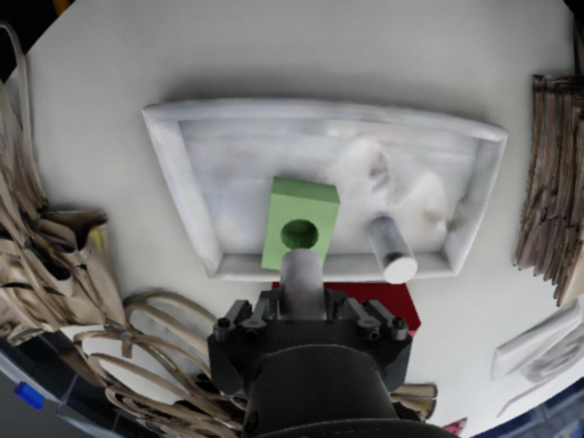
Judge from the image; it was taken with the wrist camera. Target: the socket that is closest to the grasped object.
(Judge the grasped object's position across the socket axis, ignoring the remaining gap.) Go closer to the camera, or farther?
Closer.

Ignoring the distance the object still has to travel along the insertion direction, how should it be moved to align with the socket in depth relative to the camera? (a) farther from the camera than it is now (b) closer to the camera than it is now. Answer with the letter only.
b

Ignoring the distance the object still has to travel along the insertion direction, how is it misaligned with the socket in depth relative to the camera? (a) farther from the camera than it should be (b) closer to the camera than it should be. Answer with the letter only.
a

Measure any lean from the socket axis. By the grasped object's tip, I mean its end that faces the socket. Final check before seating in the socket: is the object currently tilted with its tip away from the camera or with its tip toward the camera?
It is tilted with its tip 9° toward the camera.

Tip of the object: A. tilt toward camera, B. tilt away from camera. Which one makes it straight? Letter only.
B
